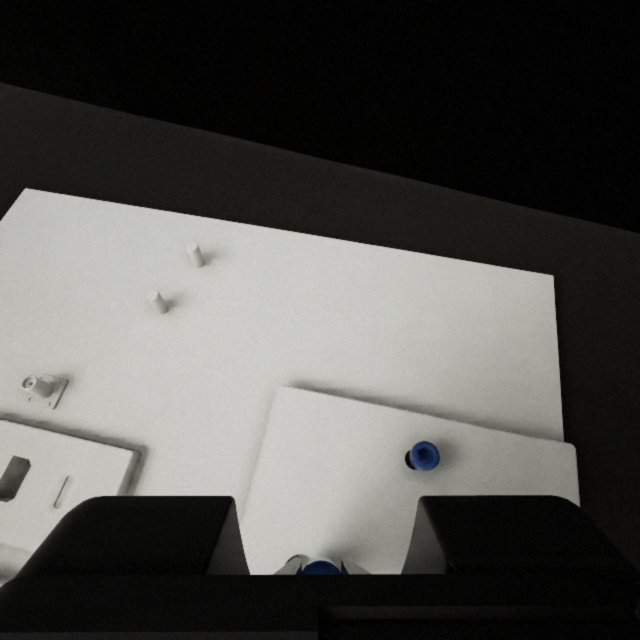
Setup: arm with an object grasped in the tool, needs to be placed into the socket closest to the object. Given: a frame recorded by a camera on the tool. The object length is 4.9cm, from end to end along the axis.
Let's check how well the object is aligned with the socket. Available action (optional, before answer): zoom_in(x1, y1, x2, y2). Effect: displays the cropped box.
zoom_in(230, 480, 380, 630)
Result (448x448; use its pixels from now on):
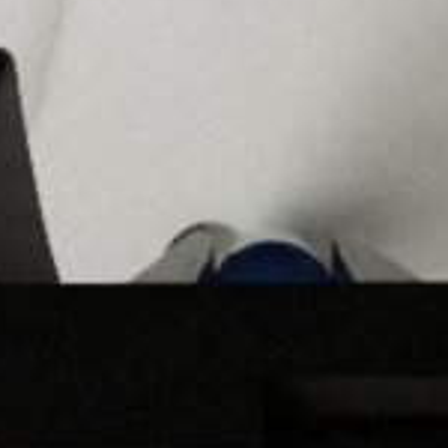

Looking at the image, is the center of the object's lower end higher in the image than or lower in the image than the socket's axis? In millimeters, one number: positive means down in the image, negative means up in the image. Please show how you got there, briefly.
Leading end at (274, 294), socket at (209, 289)
Gap along the axis ≈ 3.1 mm
Pushed straight in, it lands at (274, 291)
Its miss has a component of 1.1 px down in the image
Scale that way ≈ 8.26 px/mm
Offset = 1.1 / 8.26 = 0.1 mm
Answer: 0.1
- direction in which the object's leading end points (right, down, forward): [0.01, 0.51, 0.86]
